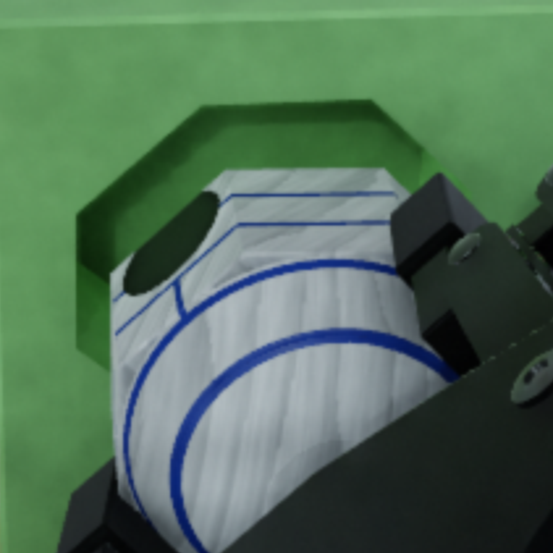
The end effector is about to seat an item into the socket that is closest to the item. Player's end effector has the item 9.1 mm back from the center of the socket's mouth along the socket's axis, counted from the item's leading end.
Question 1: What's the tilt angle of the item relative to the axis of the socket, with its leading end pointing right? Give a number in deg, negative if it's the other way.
+2
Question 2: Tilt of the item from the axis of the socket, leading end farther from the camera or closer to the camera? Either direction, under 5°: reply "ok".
farther
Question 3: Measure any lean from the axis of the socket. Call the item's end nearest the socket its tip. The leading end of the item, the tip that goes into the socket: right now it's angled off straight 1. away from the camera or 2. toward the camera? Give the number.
1
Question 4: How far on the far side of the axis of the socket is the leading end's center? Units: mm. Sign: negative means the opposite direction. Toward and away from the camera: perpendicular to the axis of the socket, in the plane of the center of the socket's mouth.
+2.0
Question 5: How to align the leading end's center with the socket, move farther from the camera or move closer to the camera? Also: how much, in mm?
closer, 2.0 mm
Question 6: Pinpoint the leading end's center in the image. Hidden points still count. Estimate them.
(297, 336)
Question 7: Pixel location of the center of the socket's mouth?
(274, 270)
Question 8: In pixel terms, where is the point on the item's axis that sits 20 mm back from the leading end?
(323, 437)
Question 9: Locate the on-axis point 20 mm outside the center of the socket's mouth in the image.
(312, 390)
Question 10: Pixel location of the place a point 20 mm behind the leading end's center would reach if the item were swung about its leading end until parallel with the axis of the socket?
(338, 465)
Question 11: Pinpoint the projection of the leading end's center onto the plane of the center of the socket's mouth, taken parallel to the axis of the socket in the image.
(281, 283)
